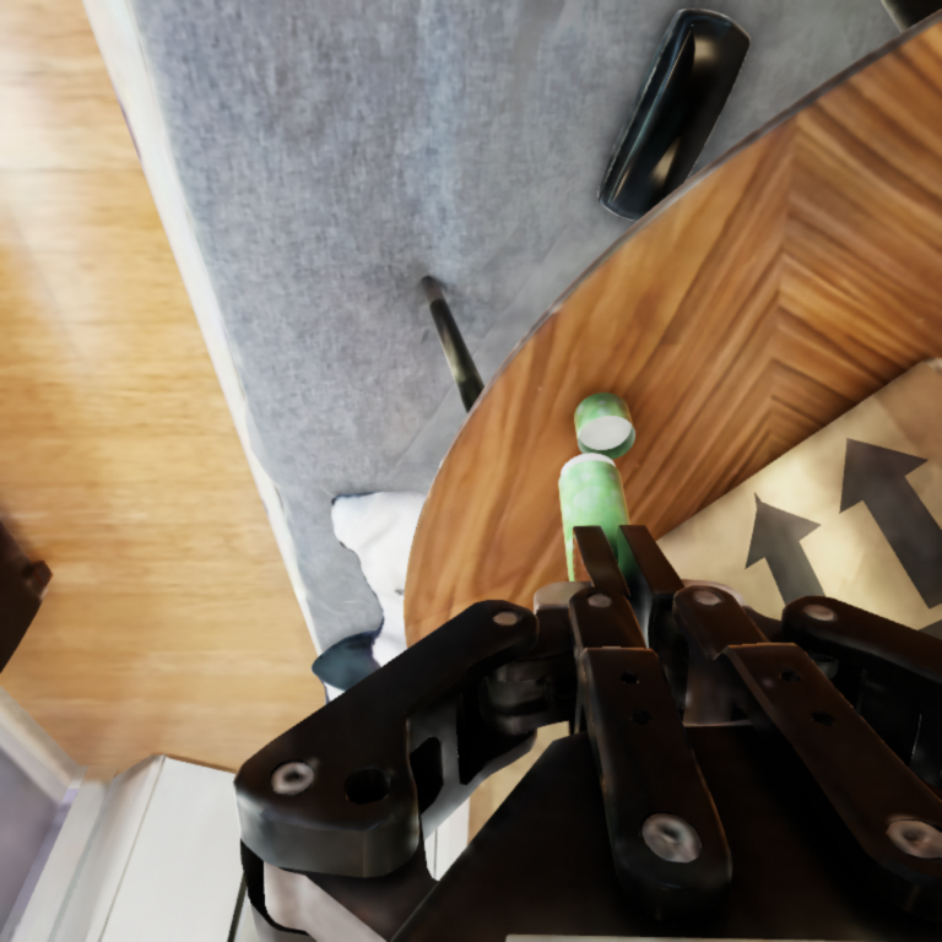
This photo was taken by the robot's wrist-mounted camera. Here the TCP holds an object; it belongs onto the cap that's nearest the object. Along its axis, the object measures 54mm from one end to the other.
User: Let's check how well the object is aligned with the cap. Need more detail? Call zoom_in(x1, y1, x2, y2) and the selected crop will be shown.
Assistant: zoom_in(450, 360, 690, 600)
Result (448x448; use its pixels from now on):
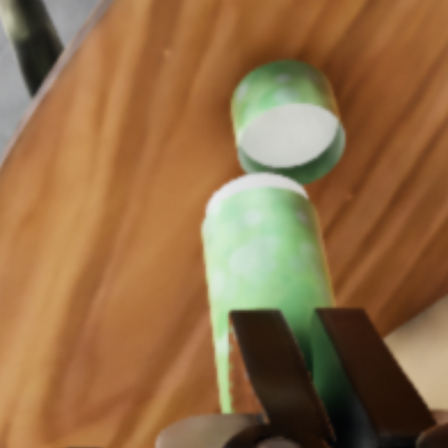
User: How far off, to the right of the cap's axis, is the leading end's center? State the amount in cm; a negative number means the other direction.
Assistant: -0.74
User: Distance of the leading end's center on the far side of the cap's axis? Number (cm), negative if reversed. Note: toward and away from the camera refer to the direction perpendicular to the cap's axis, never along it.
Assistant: -0.42
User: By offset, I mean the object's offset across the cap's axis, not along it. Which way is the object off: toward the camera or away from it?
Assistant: Toward the camera, 4.2 mm.
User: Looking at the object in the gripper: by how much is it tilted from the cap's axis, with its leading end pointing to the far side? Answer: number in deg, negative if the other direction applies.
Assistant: -8
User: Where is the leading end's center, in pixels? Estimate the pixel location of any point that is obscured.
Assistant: (256, 204)
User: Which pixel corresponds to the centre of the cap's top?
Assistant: (287, 130)
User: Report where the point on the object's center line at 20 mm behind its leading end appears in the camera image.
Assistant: (273, 305)
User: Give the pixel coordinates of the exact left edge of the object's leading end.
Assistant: (205, 213)
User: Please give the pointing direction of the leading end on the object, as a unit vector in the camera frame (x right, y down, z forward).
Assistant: [0.00, -0.74, 0.67]
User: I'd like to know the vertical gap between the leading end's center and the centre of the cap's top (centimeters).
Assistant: 2.22 cm
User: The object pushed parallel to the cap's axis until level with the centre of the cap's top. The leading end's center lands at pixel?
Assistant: (241, 120)
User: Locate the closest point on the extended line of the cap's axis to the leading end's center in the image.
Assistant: (306, 214)
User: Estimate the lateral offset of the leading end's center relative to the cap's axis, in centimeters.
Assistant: 0.85 cm
